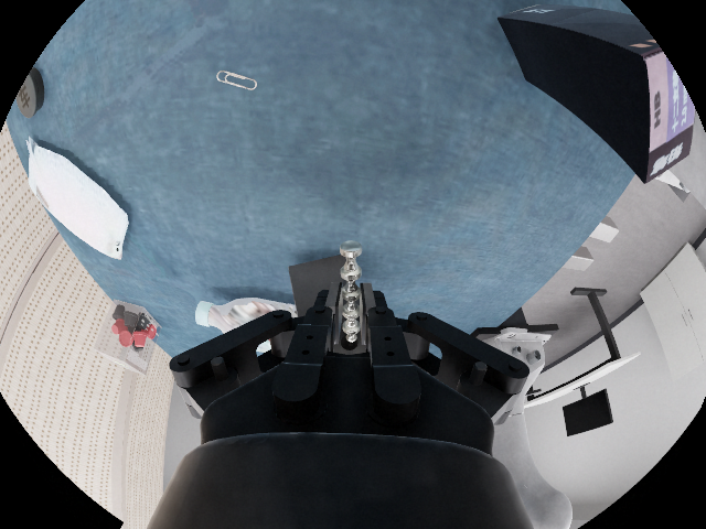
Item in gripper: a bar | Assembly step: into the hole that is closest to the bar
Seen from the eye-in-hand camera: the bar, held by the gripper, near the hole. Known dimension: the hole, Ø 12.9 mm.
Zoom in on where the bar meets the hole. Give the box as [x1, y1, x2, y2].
[300, 260, 420, 380]
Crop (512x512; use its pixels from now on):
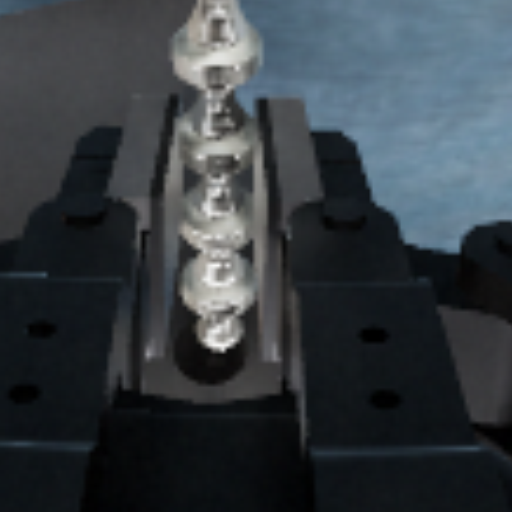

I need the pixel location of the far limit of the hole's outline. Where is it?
(209, 317)

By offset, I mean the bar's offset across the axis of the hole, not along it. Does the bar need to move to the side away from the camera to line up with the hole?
No

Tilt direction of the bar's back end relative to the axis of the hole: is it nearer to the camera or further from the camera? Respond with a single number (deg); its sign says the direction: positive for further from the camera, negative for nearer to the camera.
+15

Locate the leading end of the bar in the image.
(219, 335)

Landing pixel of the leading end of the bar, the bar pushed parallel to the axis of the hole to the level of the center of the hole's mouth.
(219, 341)

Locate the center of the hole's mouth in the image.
(210, 350)

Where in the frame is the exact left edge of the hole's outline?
(173, 351)

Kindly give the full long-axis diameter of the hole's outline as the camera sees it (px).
74 px

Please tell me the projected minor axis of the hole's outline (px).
67 px

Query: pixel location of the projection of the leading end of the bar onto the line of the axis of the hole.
(210, 344)

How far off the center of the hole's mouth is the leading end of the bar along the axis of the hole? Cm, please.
0.27 cm

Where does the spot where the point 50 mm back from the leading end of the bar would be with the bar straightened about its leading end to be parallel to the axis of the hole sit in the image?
(217, 187)

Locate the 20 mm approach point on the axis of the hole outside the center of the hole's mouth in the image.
(208, 302)

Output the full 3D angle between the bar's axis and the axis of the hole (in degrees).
15°
